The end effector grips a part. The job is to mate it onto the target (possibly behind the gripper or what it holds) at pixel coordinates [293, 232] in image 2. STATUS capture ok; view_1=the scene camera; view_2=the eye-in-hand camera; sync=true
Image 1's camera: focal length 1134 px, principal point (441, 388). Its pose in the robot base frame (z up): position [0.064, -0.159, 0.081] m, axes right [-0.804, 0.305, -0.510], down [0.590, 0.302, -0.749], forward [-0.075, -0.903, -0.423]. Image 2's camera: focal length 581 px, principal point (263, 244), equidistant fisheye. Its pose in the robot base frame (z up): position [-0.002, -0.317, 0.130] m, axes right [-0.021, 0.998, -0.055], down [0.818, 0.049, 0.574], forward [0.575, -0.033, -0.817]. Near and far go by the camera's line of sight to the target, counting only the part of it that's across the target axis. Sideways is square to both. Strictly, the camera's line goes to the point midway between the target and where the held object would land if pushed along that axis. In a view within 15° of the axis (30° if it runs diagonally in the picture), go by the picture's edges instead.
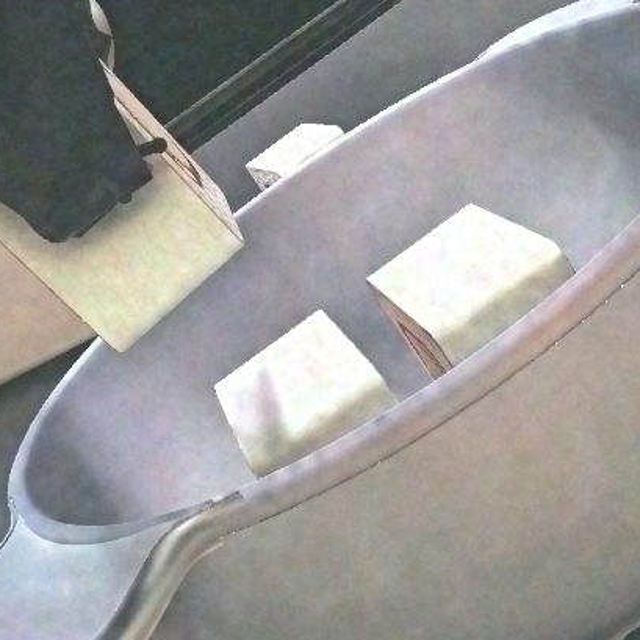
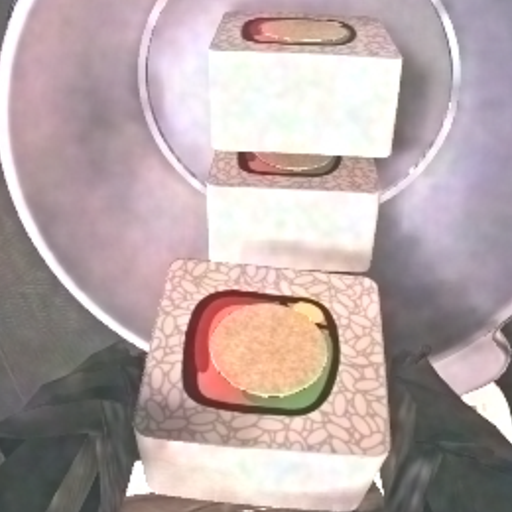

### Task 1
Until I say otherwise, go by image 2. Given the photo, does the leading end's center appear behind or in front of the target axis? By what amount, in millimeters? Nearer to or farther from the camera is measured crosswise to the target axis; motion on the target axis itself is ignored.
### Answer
in front, 8.8 mm
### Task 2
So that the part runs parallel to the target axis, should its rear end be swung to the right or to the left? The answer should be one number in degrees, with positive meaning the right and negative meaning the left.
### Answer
1
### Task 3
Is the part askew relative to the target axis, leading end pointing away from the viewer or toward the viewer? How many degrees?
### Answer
toward, 7 degrees
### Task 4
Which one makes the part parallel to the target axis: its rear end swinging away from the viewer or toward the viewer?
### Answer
toward
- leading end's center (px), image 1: (306, 302)
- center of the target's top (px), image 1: (286, 378)
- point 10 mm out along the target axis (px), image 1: (246, 325)
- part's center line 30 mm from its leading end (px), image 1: (161, 146)
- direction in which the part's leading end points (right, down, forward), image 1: [0.61, 0.67, 0.42]
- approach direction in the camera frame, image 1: [0.51, 0.75, 0.42]
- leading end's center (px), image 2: (277, 212)
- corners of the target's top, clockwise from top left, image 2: (209, 186), (380, 192), (369, 273), (213, 268)
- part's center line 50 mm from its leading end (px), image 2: (259, 434)
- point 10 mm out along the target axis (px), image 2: (292, 259)
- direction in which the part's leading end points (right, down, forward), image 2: [0.07, -0.67, 0.74]
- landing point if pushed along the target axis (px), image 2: (278, 196)
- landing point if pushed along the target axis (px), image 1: (330, 336)
